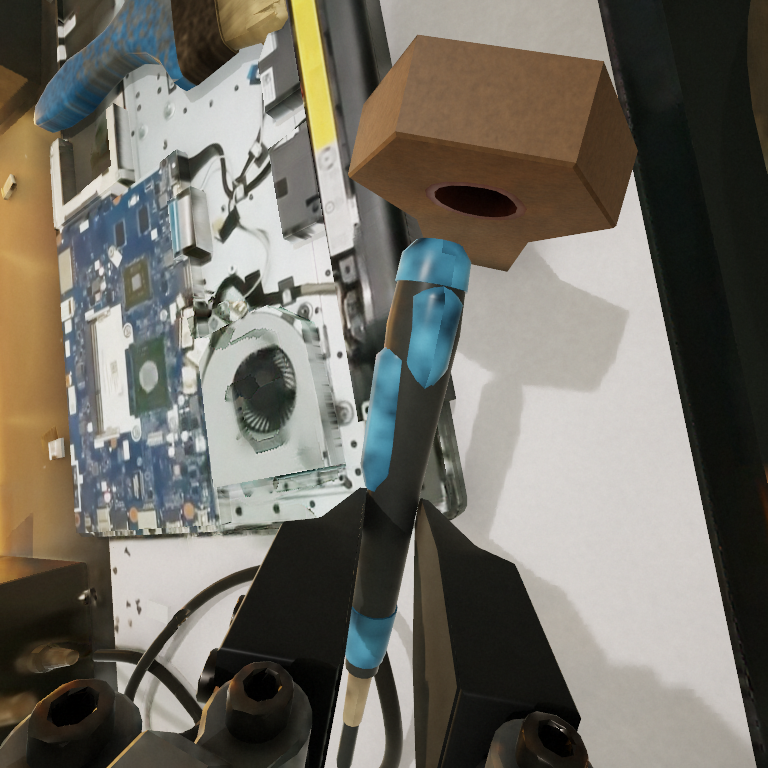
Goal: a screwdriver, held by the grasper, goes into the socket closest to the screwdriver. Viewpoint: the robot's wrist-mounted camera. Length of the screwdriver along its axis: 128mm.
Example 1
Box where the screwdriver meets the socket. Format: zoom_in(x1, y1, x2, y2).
zoom_in(240, 80, 650, 490)
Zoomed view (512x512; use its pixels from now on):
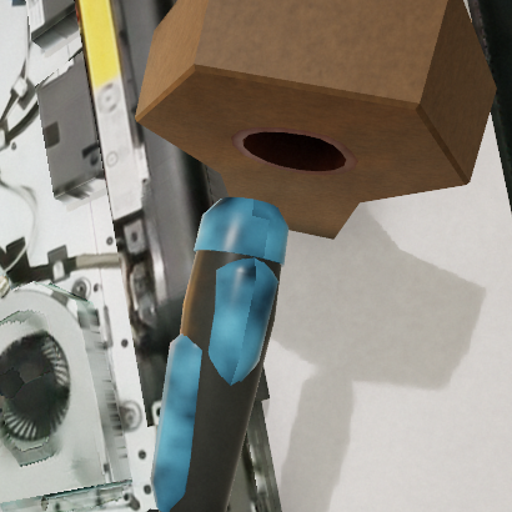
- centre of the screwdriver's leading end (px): (248, 204)
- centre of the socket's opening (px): (294, 152)
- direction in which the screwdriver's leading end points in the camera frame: [0.17, -0.98, -0.12]
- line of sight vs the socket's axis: 73 degrees
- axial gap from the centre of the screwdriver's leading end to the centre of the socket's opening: 9.8 mm
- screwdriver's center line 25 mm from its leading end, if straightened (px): (213, 349)
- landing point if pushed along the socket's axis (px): (263, 145)

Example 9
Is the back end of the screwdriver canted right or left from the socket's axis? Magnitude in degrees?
3 degrees right

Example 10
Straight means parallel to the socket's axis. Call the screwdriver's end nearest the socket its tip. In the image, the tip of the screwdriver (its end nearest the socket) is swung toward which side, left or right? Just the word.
left
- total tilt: 4 degrees
